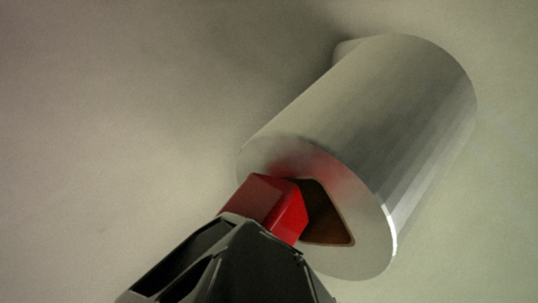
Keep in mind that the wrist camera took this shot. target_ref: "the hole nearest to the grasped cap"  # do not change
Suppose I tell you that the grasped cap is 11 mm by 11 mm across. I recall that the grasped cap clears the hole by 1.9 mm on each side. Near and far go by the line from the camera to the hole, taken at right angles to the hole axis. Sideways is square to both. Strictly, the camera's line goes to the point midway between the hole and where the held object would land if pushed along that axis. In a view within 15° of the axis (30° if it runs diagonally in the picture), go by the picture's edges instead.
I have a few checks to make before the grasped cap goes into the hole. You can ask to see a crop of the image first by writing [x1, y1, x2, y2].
[180, 100, 380, 300]
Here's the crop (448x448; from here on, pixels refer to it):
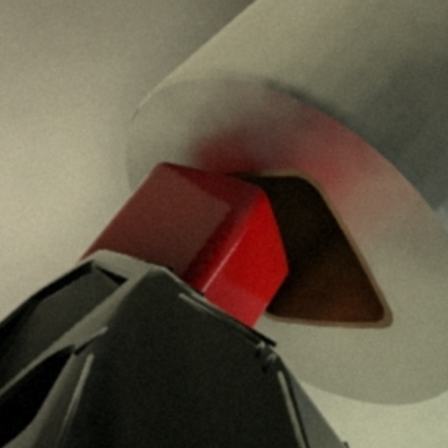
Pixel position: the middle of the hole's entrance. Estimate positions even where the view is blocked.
(284, 251)
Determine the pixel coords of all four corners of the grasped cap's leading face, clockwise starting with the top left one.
(150, 155), (266, 183), (294, 279), (185, 246)
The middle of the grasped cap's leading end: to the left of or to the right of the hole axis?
left
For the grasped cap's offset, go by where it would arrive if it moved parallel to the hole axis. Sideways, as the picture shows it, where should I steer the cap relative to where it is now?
Further right
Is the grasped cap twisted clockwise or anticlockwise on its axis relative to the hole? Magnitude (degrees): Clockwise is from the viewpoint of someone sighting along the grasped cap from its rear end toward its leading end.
22 deg clockwise
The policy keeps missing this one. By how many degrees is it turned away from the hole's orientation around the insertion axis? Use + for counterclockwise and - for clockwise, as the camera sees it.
-22°
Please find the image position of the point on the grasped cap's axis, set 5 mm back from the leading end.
(190, 262)
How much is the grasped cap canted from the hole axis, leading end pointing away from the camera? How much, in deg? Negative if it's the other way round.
-2
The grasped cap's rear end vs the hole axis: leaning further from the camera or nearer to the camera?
further
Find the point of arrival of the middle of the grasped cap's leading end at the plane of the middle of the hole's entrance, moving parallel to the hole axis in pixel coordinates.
(231, 208)
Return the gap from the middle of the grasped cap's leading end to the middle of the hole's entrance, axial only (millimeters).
1
